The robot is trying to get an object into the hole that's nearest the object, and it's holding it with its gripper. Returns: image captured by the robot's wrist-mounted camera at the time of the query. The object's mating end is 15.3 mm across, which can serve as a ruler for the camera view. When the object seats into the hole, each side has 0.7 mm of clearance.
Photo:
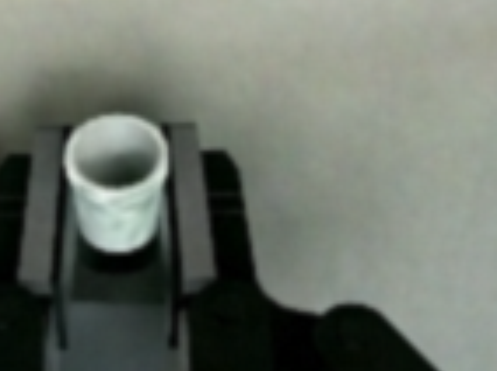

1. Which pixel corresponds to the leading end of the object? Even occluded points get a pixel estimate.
[118, 222]
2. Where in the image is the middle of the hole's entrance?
[117, 248]
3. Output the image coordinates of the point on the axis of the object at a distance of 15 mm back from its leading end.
[117, 176]
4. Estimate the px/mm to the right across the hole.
5.1
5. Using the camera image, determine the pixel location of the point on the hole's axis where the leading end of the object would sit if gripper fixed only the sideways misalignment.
[116, 206]
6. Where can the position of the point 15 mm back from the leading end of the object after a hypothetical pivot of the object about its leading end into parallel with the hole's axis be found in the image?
[118, 154]
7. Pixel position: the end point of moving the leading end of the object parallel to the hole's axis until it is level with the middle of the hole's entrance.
[118, 265]
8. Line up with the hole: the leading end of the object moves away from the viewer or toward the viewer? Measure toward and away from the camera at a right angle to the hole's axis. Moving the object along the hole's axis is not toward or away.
away
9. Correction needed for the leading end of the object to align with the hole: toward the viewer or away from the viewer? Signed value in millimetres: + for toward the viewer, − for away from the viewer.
-5.4
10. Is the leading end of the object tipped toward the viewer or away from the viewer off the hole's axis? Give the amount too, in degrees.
22.0° away
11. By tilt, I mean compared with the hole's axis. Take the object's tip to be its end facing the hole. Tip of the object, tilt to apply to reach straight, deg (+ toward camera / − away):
22.0°
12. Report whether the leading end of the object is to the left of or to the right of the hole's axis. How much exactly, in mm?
0.3 mm right
